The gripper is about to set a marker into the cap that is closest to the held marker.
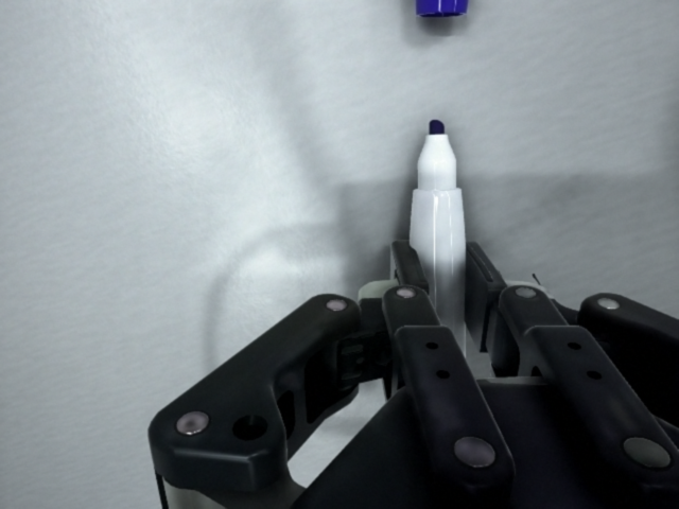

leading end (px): (435, 119)
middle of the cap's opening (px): (440, 15)
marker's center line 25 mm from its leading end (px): (435, 199)
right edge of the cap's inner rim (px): (463, 14)
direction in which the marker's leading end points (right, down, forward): [-0.04, -0.98, -0.17]
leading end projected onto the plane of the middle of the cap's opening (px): (440, 15)

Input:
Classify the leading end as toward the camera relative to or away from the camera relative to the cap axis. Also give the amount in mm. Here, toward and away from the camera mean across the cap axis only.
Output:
Can't tell exactly from this view: probably between 6.0 mm toward and 8.0 mm away. A closer look or another angle would help.

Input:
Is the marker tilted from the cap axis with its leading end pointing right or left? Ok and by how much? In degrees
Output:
3.2° left

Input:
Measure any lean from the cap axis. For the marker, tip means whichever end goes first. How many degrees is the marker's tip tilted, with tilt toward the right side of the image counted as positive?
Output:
-3.2°

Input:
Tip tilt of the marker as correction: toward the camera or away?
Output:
As correction, the tip should be tilted 10.3° toward the camera.

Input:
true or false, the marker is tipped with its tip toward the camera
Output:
false
